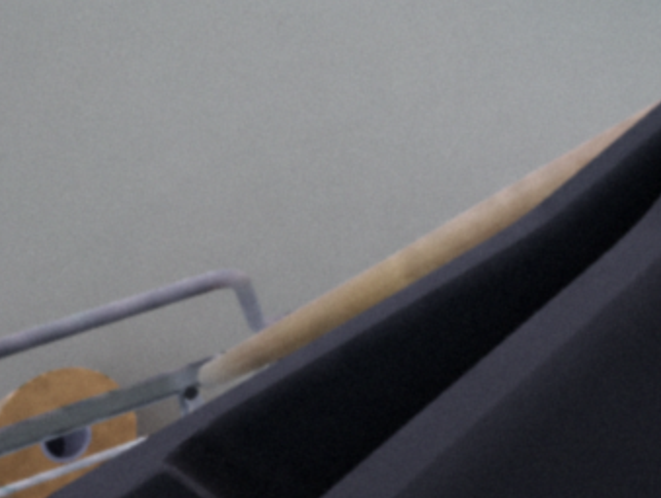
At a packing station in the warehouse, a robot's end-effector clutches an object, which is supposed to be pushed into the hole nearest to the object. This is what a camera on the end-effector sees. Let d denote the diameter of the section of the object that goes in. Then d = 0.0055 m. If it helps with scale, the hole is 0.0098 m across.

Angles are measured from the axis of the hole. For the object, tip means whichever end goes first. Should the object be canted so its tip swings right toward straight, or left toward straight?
Left
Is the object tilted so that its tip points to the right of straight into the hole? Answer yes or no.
yes
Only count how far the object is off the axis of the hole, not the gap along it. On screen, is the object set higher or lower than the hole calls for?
lower
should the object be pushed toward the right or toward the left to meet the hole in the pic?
toward the left
